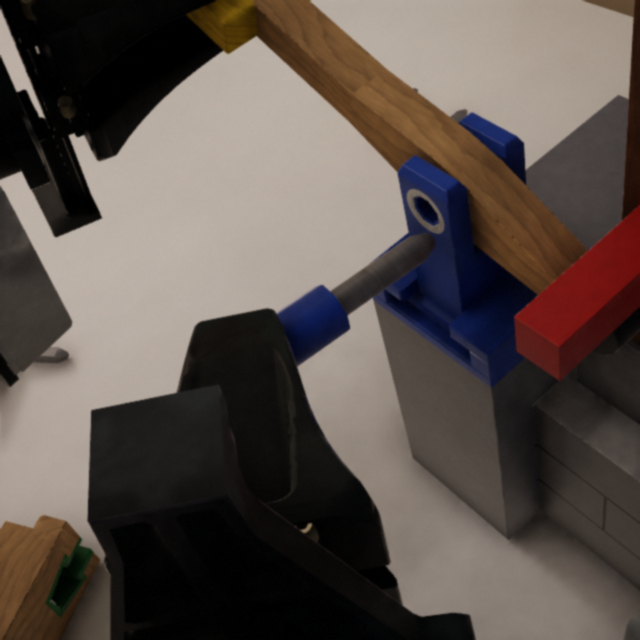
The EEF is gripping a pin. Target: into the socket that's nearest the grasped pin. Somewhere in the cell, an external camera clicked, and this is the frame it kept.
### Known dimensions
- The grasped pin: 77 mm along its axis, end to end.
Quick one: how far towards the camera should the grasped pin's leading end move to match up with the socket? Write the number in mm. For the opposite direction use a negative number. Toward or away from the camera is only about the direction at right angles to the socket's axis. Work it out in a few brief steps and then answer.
Leading end at (431, 239), socket at (425, 211)
Gap along the axis ≈ 5.2 mm
Pushed straight in, it lands at (444, 228)
Its miss has a component of 4.1 px closer to the camera
Scale that way ≈ 1.54 px/mm
Offset = 4.1 / 1.54 = 2.7 mm
Answer: -2.7

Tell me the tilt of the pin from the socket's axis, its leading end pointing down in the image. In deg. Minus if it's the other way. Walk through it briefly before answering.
Leading end at (431, 239)
30 mm back along its center line: (345, 298)
If it were straight, that would be at (350, 304)
The difference has a component of 7.9 px up in the image
At about 3.74 px/mm, that's 7.9 / 3.74 = 2.1 mm
Its rear end leans asin(2.1 / 30) = 4° that way, so its leading end points down in the image
Answer: 4

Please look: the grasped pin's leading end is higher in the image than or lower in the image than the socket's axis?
Lower

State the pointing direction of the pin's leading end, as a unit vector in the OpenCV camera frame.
[0.79, -0.55, 0.27]
